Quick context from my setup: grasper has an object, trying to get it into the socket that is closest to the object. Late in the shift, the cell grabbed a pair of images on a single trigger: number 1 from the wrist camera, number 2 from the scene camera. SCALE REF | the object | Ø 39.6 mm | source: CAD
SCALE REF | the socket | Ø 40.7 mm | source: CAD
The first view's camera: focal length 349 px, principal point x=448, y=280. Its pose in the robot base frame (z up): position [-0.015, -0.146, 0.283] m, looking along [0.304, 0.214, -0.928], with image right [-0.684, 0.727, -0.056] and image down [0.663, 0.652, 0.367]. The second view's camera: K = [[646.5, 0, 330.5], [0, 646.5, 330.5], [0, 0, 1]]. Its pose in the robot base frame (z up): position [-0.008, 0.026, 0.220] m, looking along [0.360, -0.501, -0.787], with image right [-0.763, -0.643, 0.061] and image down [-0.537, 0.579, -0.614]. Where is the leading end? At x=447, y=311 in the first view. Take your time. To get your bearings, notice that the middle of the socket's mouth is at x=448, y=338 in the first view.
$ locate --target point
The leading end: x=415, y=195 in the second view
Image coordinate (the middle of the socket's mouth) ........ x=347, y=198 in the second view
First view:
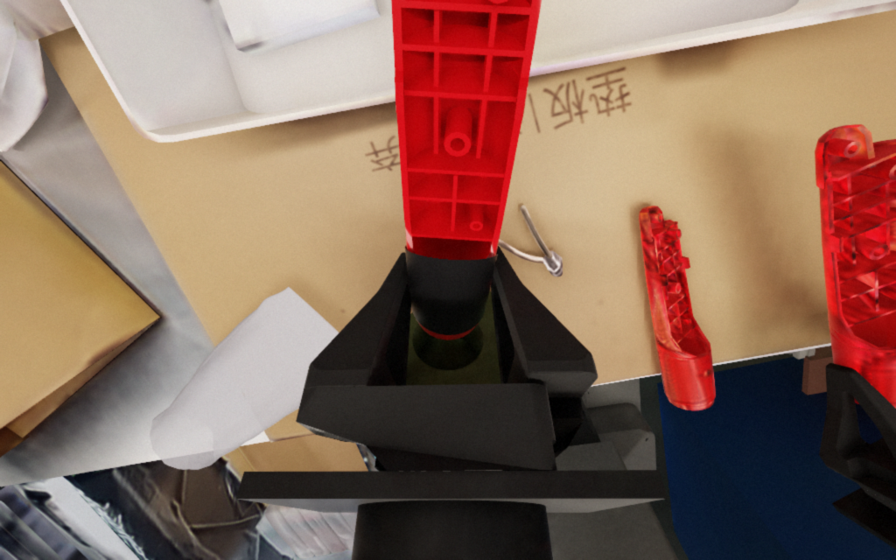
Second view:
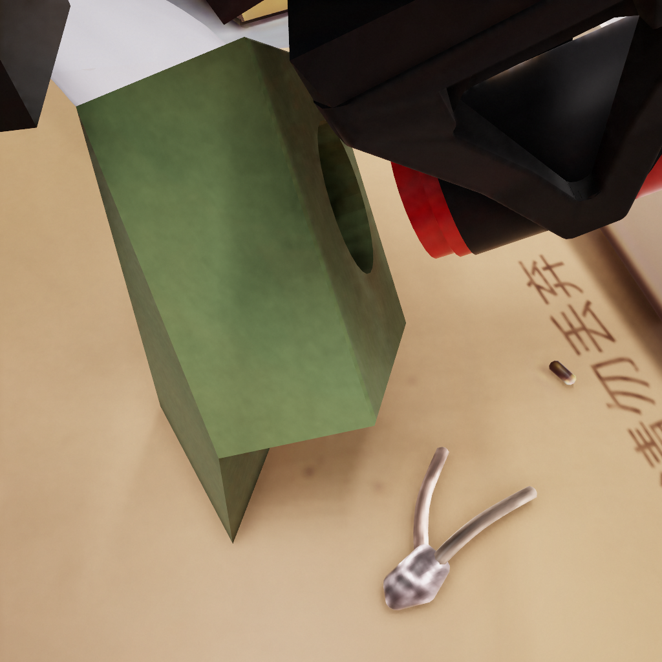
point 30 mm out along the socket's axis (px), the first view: x=448, y=305
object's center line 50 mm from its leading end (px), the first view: x=451, y=251
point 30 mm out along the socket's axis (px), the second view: x=461, y=161
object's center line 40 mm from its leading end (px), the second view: x=572, y=134
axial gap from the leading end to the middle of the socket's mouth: 16.6 mm
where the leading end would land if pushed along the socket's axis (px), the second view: x=355, y=213
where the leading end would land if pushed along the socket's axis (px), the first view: x=447, y=328
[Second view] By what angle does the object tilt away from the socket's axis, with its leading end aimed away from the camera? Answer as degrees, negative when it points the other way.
6
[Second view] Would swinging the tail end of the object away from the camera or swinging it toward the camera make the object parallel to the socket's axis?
away
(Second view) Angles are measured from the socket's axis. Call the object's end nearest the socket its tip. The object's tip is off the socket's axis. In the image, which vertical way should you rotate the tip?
Up
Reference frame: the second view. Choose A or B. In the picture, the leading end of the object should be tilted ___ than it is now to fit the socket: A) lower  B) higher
B
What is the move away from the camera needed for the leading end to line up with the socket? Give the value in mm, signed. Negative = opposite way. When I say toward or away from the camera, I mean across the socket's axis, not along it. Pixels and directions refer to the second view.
-4.6
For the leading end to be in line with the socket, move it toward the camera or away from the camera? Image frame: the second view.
toward
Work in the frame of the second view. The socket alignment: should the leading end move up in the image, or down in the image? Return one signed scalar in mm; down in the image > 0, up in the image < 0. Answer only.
-4.5
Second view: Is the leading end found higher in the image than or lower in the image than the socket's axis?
lower
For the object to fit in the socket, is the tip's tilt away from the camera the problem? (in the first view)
Yes
